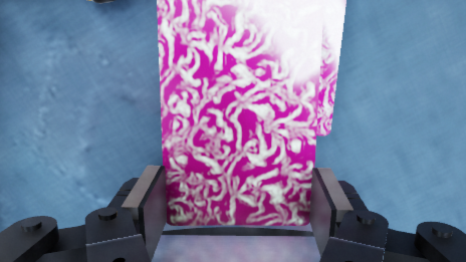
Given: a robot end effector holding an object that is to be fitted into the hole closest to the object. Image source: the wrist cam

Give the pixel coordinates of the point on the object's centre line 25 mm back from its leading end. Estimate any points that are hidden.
(238, 164)

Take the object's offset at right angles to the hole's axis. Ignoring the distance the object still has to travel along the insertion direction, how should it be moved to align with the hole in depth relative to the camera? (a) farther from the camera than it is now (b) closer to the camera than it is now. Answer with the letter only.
a

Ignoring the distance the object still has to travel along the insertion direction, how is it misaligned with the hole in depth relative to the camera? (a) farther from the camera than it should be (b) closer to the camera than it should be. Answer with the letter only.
b

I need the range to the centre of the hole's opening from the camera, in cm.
16.6 cm

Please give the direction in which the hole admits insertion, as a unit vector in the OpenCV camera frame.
[-0.01, 0.94, 0.33]

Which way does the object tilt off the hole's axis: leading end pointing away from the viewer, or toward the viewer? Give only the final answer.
Toward

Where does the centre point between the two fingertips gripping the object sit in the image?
(238, 192)

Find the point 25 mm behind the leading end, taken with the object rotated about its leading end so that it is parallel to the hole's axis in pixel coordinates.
(239, 166)

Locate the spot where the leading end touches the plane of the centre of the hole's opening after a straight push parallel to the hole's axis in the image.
(238, 237)

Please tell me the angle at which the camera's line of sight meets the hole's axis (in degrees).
58

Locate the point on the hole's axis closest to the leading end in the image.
(237, 219)

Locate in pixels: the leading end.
(238, 225)

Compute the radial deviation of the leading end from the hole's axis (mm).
4

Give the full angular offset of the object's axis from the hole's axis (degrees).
6
